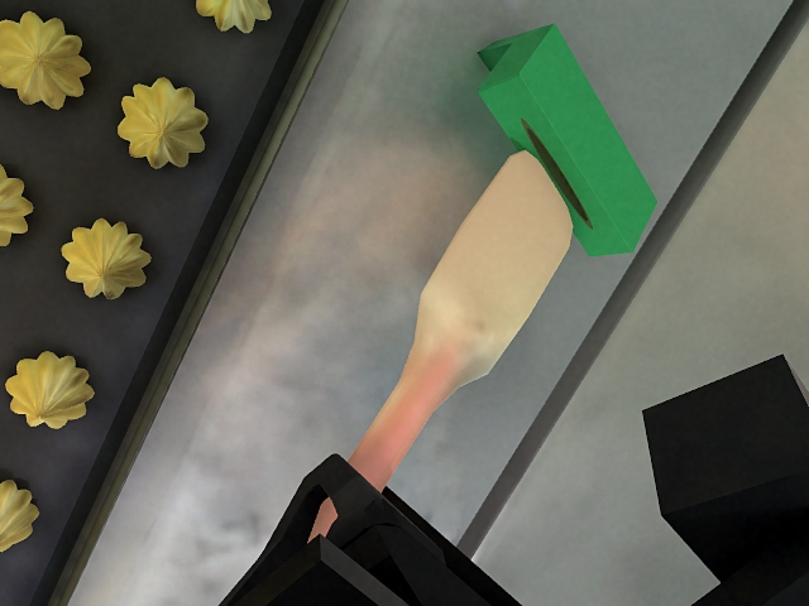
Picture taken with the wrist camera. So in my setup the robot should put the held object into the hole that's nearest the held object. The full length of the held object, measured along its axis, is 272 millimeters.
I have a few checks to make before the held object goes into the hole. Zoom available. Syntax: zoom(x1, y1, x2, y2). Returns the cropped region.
zoom(180, 40, 670, 530)
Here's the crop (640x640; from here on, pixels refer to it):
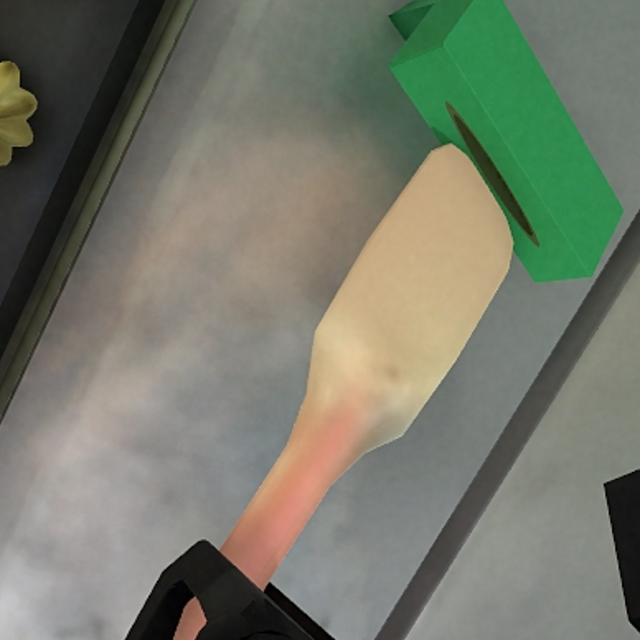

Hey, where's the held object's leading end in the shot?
(487, 188)

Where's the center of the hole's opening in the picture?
(494, 178)

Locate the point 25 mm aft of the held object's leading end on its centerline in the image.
(453, 241)

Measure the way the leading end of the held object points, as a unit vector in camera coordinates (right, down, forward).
[0.52, -0.73, 0.45]

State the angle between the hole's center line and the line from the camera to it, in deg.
48

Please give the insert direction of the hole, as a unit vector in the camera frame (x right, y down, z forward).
[0.50, -0.75, 0.43]

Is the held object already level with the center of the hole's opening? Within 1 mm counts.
Yes

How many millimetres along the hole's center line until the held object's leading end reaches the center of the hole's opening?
0.5 mm

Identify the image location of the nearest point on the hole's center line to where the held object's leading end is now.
(494, 179)

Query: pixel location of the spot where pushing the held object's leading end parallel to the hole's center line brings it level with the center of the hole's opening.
(487, 187)

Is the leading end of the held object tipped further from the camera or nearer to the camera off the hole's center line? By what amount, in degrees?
1 degree further

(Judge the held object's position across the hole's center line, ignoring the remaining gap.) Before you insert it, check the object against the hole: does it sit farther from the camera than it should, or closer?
Farther

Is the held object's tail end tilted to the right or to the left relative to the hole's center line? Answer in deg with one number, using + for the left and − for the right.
+1

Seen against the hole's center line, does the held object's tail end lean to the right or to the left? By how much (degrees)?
1 degree left
